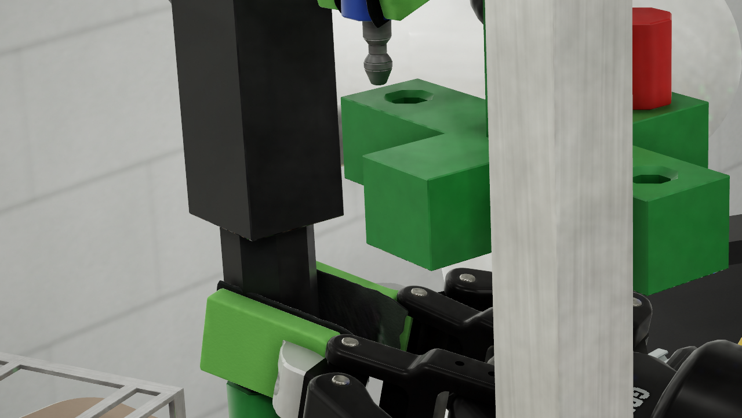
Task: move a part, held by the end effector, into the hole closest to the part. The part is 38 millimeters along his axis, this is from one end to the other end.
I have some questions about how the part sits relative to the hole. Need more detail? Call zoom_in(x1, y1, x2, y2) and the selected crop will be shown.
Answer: zoom_in(330, 0, 490, 160)
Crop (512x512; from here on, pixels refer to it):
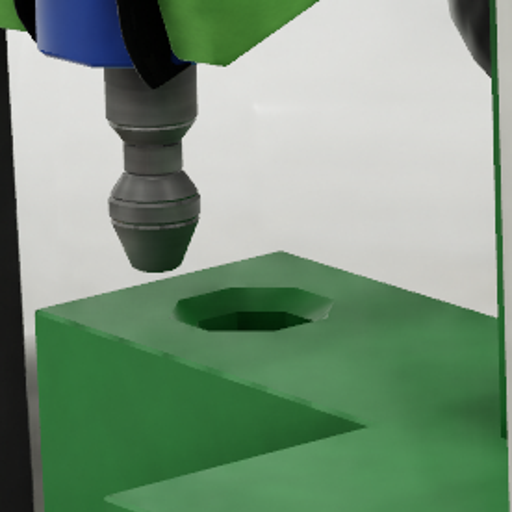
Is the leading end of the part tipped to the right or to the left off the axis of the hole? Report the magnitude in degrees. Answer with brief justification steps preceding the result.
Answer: Leading end at (156, 268)
10 mm back along its center line: (152, 139)
If it were straight, that would be at (150, 140)
The difference has a component of 1.5 px to the right
At about 13.27 px/mm, that's 1.5 / 13.27 = 0.1 mm
Its top leans asin(0.1 / 10) = 1° that way, so its leading end points to the left
=> 1° left
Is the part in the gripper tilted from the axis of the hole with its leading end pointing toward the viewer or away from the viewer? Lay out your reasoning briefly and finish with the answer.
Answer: If it were straight, the part would be seen about 74° from end-on
It's seen about 76° from end-on
Its top leans 76 - 74 = 2° away from the viewer, so its leading end points toward the viewer
=> toward
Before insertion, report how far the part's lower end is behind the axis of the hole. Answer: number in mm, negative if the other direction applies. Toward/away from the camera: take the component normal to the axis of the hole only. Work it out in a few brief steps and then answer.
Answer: Leading end at (156, 268), hole at (251, 309)
Gap along the axis ≈ 3.3 mm
Pushed straight in, it lands at (158, 310)
Its miss has a component of 2.6 px away from the viewer
Scale that way ≈ 3.64 px/mm
Offset = 2.6 / 3.64 = 0.7 mm
=> 0.7
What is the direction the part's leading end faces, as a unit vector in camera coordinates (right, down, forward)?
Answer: [0.03, 0.96, 0.29]
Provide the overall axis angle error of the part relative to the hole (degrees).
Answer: 2
